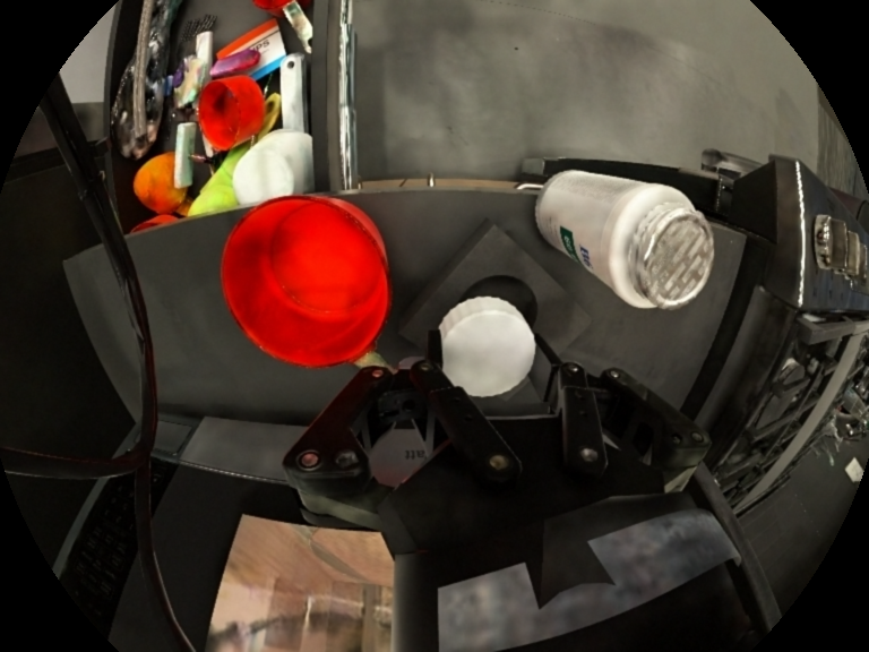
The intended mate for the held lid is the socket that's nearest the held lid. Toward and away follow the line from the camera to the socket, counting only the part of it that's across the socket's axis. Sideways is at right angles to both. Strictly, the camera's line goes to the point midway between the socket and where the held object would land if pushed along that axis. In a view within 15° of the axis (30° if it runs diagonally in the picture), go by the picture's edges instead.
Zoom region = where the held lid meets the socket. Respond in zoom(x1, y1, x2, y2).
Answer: zoom(370, 200, 620, 450)
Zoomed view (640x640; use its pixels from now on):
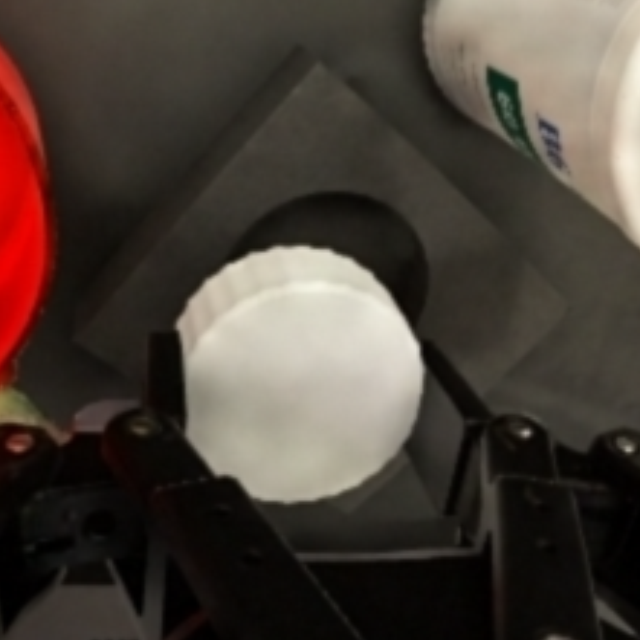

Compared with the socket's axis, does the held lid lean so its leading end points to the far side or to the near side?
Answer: Far side

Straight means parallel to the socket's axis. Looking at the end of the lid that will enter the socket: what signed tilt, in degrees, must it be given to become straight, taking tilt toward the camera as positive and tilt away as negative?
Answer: 5°
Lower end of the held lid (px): [288, 358]
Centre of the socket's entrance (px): [325, 294]
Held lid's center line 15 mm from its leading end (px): [300, 392]
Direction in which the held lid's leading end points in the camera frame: [-0.03, -0.41, 0.91]
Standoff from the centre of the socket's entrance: 22 mm
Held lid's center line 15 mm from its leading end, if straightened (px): [301, 398]
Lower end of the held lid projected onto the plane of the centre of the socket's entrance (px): [272, 309]
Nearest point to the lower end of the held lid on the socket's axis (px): [347, 341]
